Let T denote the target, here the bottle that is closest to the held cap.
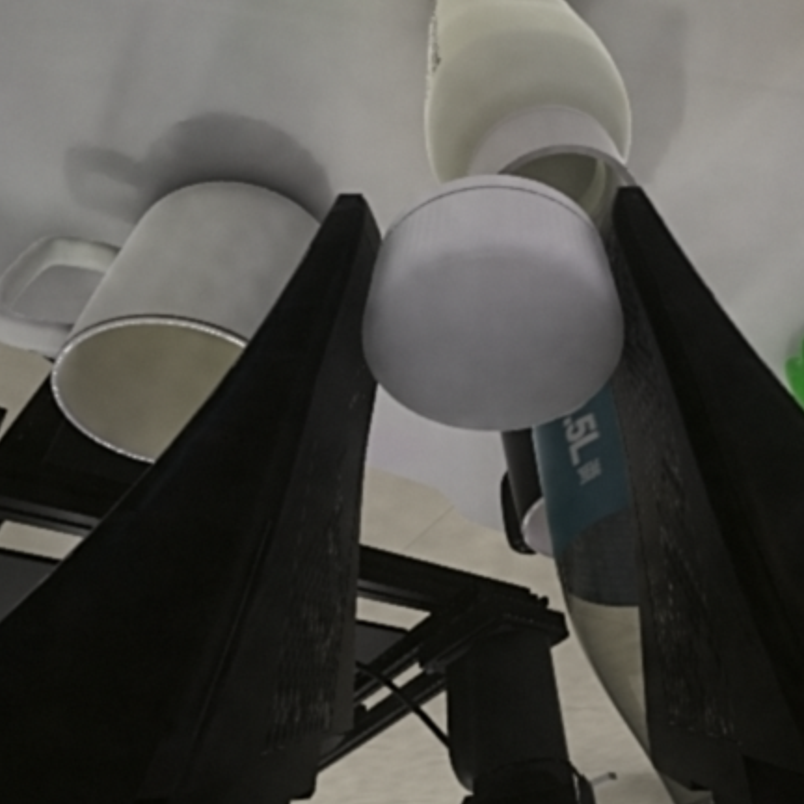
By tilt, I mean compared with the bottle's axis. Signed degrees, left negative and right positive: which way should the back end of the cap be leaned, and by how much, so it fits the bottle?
+4°
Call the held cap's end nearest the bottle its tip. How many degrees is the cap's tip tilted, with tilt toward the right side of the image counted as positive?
4°
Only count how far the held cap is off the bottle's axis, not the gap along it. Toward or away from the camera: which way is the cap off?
Toward the camera
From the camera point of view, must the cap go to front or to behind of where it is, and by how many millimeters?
To behind, 3.6 mm
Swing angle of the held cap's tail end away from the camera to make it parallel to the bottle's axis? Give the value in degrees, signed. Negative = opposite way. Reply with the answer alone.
+2
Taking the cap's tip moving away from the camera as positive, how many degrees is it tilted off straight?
2°
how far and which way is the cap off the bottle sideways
14.3 mm left
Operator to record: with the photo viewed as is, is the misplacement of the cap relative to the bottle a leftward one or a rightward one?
Leftward
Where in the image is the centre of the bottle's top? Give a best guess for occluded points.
(558, 221)
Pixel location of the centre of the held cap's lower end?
(491, 277)
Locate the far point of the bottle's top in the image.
(571, 285)
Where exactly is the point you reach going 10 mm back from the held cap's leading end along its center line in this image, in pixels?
(492, 316)
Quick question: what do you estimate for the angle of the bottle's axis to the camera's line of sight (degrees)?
35
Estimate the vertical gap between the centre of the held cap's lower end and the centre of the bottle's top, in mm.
16.5
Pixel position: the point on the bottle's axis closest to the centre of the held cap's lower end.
(576, 272)
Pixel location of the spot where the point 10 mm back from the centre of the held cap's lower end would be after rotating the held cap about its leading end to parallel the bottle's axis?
(497, 316)
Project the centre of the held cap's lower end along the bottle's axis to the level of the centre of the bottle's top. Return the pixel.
(484, 224)
